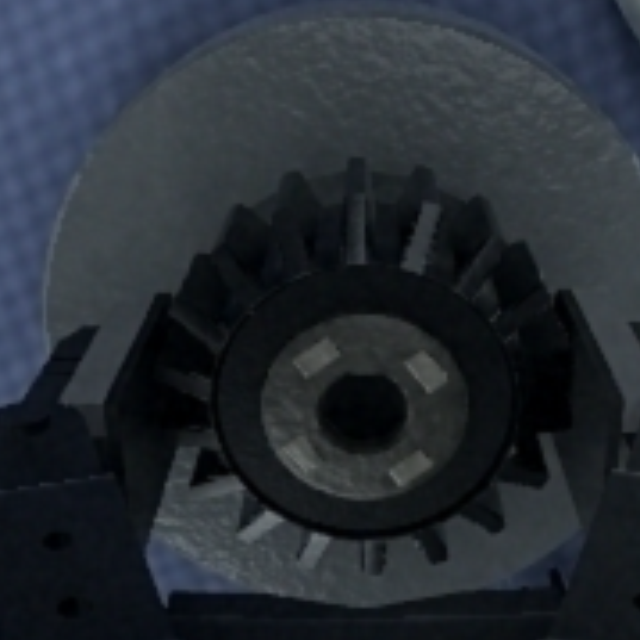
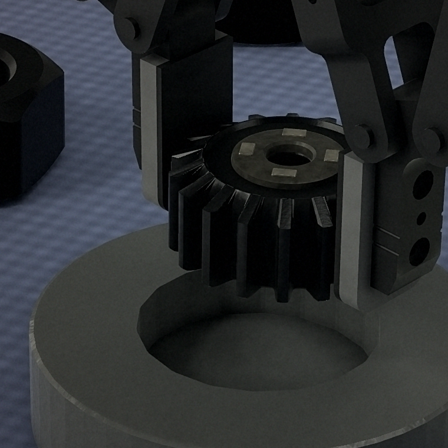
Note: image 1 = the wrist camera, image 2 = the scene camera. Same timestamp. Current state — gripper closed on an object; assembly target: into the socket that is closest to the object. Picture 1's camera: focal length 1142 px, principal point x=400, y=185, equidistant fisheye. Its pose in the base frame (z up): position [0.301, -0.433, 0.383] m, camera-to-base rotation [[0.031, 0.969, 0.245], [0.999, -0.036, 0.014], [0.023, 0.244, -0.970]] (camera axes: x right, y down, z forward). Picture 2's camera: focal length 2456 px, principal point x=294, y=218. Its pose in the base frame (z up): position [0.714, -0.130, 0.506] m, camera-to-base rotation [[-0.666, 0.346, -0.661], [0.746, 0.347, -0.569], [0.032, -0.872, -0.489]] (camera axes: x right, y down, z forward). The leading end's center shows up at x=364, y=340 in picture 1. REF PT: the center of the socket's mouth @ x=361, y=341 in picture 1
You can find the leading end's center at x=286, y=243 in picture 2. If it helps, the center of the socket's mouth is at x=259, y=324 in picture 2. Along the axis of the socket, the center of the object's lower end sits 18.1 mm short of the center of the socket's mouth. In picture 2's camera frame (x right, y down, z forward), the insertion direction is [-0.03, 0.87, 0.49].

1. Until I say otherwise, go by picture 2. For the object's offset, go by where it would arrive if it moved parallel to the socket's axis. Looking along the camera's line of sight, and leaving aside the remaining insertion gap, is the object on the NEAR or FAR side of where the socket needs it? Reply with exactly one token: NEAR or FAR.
FAR

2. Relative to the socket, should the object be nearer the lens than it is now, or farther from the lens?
Nearer

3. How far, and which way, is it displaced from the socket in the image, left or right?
5.5 mm right

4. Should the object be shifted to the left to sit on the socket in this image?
Yes
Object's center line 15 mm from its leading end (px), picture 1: x=364, y=386
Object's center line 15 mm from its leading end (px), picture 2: x=288, y=183
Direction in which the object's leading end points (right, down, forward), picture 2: [-0.03, 0.87, 0.50]
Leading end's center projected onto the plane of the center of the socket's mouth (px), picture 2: x=284, y=313
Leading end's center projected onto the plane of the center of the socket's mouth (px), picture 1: x=365, y=296
